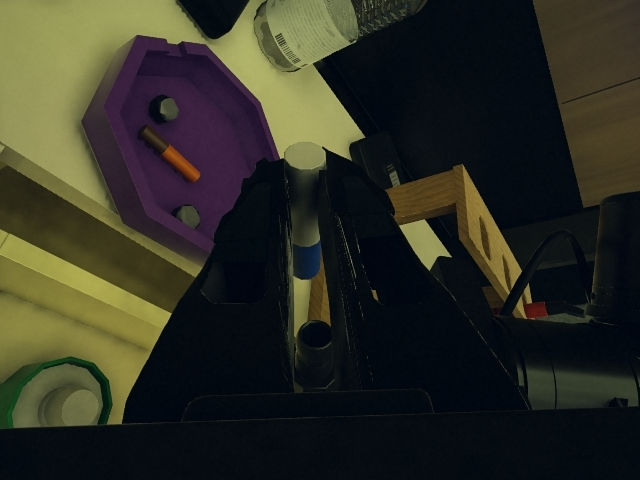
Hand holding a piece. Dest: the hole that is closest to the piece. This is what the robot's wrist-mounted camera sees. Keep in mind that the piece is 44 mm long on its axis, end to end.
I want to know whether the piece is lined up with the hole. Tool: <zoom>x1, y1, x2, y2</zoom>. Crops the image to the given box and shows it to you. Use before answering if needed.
<zoom>180, 190, 420, 430</zoom>
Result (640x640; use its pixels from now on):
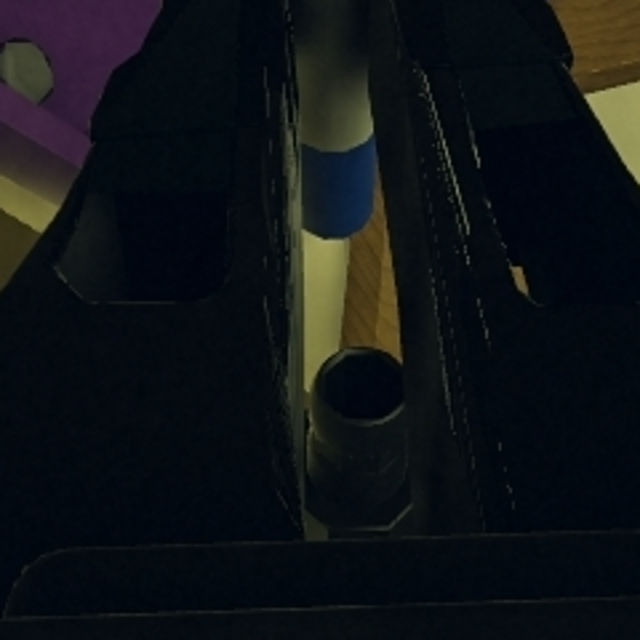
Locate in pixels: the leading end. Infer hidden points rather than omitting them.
(332, 209)
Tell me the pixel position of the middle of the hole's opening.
(362, 384)
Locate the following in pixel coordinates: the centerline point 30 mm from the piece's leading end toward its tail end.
(333, 25)
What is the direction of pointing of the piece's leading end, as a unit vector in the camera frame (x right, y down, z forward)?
[-0.03, 0.59, 0.80]
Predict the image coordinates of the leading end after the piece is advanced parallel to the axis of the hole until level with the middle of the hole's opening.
(327, 396)
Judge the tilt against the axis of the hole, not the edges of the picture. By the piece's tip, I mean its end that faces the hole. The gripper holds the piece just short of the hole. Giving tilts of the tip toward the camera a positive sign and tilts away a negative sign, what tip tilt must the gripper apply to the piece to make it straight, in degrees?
+11°
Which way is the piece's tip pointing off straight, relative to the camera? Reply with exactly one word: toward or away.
away
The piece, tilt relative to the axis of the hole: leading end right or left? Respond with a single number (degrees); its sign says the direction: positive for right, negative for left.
1
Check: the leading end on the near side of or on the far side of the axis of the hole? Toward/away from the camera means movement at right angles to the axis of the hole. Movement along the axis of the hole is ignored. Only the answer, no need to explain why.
near side
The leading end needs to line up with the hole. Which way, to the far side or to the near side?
far side
